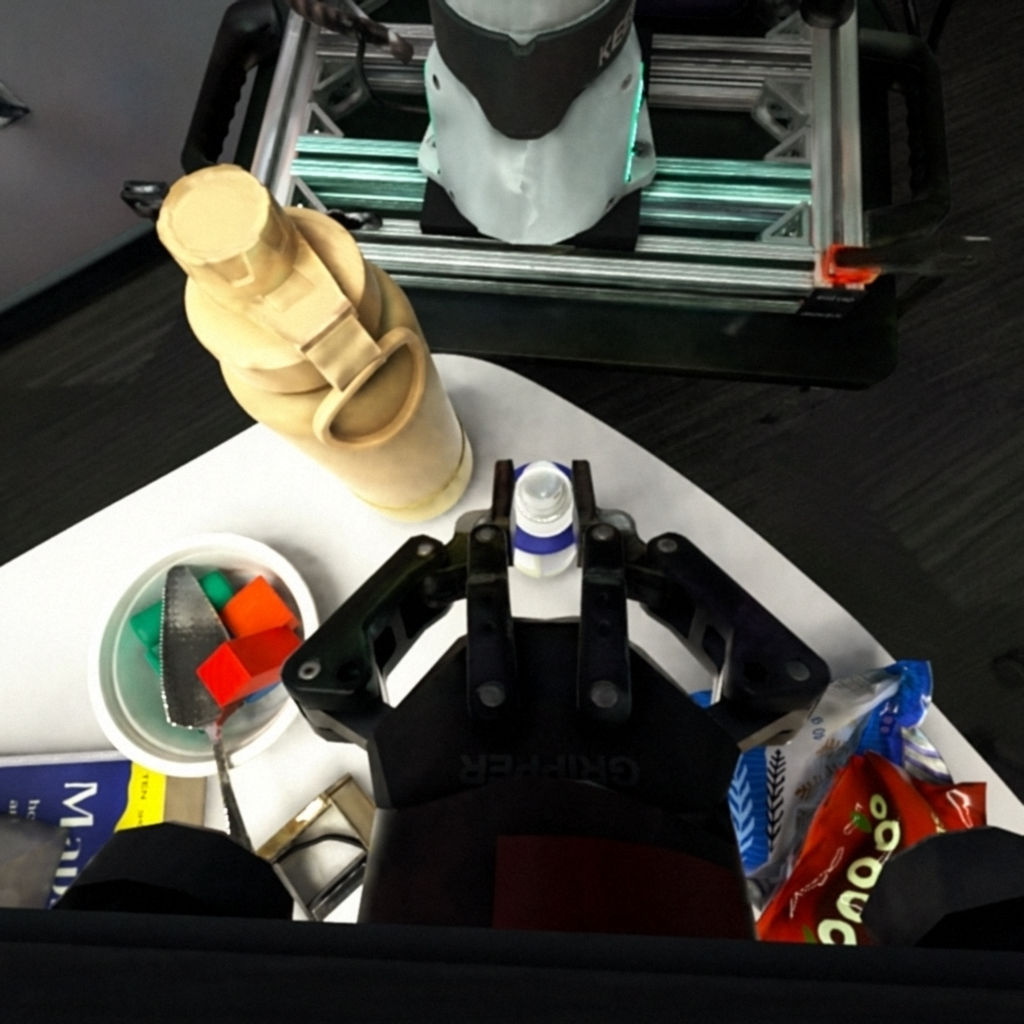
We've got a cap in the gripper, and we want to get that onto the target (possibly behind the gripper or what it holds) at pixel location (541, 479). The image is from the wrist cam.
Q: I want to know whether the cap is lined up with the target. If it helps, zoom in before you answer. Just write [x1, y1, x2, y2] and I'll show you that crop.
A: [470, 410, 630, 570]
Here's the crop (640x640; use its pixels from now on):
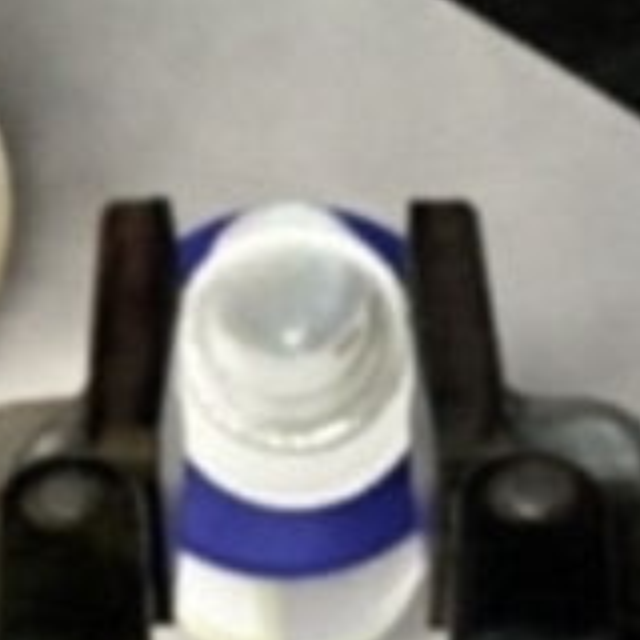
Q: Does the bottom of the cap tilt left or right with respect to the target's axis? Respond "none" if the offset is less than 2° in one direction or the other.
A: none
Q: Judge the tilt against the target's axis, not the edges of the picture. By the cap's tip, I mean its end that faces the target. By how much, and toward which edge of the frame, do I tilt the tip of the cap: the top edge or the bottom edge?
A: 7° toward the bottom edge
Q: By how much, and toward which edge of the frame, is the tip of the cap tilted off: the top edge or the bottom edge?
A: 7° toward the top edge
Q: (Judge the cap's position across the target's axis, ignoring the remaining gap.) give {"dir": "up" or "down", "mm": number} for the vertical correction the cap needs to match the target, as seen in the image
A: {"dir": "up", "mm": 11.6}
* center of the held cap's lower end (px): [293, 374]
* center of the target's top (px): [287, 278]
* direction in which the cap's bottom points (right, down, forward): [0.06, 0.09, 0.99]
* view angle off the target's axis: 16°
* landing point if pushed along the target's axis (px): [293, 383]
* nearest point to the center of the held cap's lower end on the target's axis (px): [287, 267]
